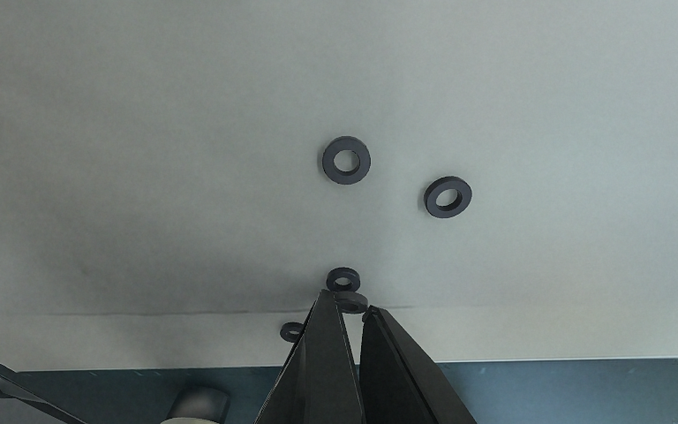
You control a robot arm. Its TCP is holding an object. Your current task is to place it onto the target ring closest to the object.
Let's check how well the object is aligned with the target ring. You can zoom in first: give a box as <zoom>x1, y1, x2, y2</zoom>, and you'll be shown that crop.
<zoom>290, 230, 390, 330</zoom>
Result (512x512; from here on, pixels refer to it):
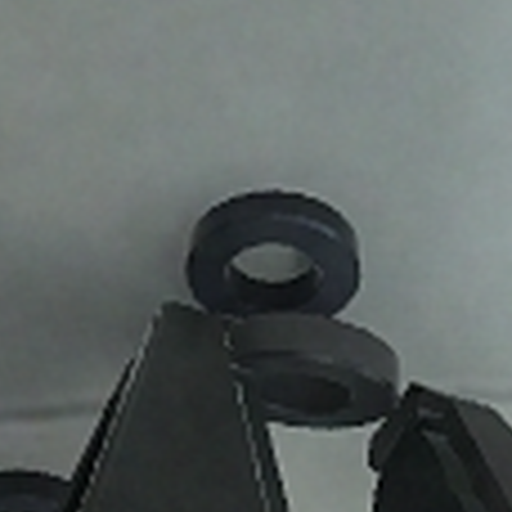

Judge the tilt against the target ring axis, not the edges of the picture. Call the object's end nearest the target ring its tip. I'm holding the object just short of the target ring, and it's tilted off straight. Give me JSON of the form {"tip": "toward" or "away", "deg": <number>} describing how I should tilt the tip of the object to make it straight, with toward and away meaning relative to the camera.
{"tip": "away", "deg": 15.0}

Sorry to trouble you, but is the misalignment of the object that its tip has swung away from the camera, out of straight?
No

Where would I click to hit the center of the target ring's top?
[273, 279]

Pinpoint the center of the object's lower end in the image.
[306, 352]

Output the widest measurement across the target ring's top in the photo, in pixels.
176 px

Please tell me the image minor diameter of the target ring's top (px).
119 px

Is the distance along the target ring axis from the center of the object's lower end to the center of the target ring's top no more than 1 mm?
No

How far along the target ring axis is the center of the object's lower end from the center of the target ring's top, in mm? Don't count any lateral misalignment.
4.6 mm

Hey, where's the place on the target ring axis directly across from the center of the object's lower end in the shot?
[273, 352]

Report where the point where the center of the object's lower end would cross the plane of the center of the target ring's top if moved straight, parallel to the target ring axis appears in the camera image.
[304, 279]
